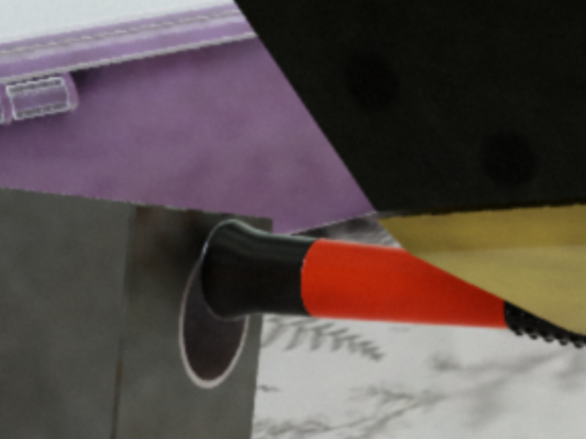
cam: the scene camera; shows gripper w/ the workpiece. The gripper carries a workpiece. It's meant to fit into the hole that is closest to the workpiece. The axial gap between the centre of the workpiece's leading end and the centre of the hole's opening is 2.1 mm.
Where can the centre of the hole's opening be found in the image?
(216, 315)

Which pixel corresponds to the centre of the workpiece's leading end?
(221, 269)

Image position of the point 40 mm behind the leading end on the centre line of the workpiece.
(460, 291)

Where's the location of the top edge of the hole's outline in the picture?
(225, 248)

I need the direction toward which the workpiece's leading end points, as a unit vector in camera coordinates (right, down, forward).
[-0.93, -0.11, 0.35]

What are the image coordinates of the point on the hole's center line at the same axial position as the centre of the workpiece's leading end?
(228, 316)

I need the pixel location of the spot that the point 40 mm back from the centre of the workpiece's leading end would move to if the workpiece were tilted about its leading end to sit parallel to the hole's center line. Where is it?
(464, 301)

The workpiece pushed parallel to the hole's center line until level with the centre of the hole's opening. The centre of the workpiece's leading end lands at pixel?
(210, 268)

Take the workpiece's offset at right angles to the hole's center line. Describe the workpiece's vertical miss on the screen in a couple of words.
Too far up

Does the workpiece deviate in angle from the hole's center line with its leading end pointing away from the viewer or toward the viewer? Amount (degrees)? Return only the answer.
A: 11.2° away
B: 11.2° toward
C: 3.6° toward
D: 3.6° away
D

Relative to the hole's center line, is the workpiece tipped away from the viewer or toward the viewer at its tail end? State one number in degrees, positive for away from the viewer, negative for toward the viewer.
-3.6

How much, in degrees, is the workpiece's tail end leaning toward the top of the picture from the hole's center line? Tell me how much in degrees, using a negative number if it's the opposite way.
2.0

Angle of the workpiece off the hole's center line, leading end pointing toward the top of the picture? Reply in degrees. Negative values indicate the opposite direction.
-2.0

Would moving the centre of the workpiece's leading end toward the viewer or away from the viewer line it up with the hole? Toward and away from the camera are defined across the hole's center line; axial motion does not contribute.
away

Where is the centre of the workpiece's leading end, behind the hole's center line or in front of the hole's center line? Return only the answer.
in front
